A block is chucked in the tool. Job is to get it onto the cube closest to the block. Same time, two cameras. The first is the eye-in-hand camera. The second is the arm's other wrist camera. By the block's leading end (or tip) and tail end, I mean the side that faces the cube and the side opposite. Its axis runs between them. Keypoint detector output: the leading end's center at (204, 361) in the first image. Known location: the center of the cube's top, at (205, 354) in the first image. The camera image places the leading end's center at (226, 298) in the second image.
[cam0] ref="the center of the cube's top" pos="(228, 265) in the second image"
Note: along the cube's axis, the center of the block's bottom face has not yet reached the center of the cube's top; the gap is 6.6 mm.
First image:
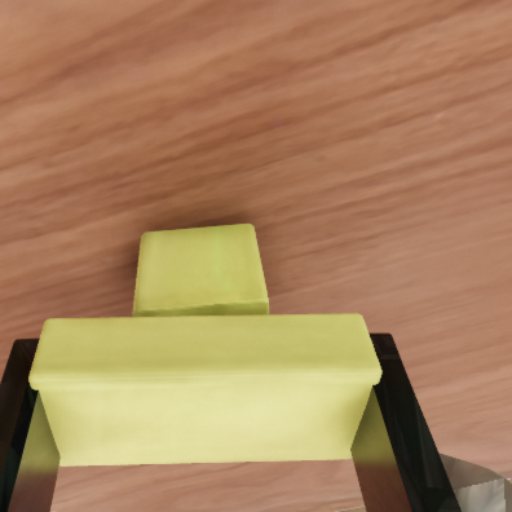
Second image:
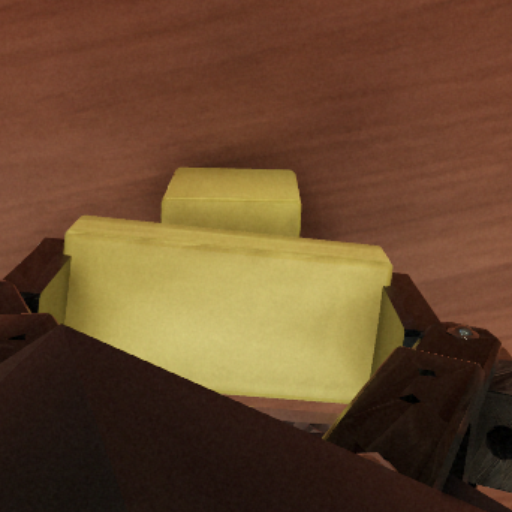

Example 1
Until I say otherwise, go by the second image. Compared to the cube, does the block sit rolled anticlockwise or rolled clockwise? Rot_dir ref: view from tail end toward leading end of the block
Clockwise
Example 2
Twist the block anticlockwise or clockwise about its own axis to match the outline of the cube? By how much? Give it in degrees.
5° anticlockwise
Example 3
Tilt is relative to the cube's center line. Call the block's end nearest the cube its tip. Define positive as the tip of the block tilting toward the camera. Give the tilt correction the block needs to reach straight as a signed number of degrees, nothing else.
4
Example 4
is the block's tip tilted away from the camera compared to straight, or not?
yes
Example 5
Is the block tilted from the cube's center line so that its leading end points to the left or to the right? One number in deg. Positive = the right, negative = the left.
0
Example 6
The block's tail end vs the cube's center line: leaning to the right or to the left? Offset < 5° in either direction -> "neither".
neither
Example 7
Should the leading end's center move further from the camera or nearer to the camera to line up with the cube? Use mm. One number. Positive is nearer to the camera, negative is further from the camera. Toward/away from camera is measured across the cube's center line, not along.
5.0
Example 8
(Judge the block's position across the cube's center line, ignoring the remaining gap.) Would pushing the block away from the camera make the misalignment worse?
Yes
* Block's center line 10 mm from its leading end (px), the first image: (205, 402)
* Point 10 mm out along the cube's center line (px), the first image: (206, 390)
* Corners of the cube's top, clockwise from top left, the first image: (127, 311), (270, 299), (272, 391), (149, 402)
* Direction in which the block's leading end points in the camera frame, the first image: [-0.03, -0.64, 0.77]
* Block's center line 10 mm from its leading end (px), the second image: (225, 314)
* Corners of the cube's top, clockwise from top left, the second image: (156, 195), (301, 198), (297, 331), (157, 330)
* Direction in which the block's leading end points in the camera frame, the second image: [-0.10, -0.17, 0.98]
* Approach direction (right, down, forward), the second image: [-0.09, -0.23, 0.97]
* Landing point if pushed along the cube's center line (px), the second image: (227, 287)
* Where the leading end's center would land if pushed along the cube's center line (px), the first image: (204, 338)
